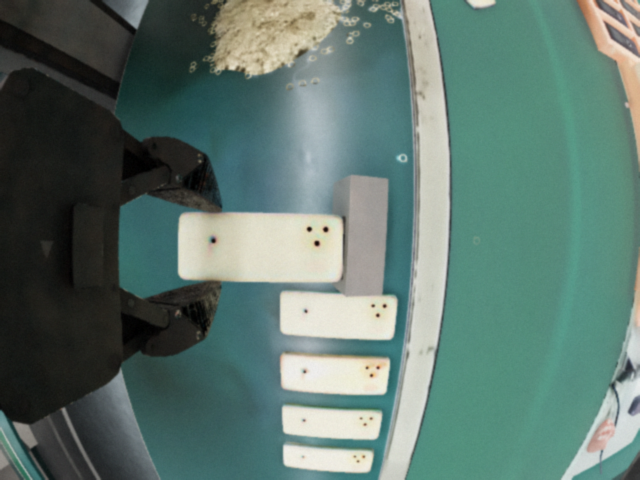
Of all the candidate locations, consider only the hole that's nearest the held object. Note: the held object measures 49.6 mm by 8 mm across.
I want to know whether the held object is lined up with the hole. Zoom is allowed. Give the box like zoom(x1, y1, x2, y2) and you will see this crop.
zoom(90, 100, 400, 410)
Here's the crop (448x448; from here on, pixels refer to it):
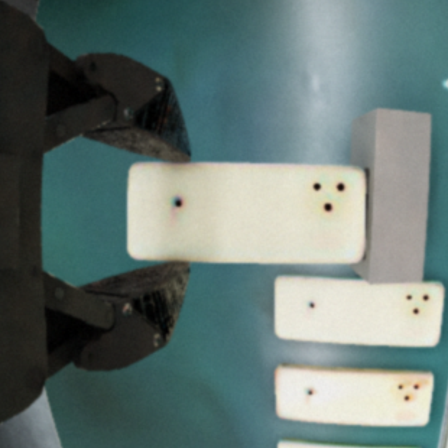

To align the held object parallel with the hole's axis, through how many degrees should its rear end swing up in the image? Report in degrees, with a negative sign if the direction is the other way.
0.3

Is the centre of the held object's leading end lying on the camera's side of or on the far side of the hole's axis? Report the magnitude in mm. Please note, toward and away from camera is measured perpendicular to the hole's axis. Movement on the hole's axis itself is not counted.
Hard to tell from this view: somewhere between 15.0 mm to the camera's side and 3.0 mm to the camera's side. A closer look or another angle would help.

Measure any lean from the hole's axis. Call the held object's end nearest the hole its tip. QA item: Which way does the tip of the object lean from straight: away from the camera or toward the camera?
The tip leans 3.7° toward the camera.

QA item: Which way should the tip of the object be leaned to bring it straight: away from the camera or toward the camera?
The tip should be leaned 3.7° away from the camera.

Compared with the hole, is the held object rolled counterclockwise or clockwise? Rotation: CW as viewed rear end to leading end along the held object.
Counterclockwise

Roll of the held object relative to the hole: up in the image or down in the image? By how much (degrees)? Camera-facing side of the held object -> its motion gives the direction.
Up, 5.2°
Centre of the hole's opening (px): x=365, y=215
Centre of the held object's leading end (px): x=364, y=214
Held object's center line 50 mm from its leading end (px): x=266, y=213
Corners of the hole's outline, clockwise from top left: x=364, y=168, x=369, y=167, x=365, y=262, x=360, y=259
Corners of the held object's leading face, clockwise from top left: x=363, y=171, x=366, y=170, x=365, y=259, x=361, y=257
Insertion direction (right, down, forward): [0.97, 0.02, 0.22]
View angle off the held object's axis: 76.1°
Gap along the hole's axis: 2.7 mm
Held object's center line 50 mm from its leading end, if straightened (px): x=266, y=212
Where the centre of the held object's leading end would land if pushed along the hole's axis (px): x=369, y=214
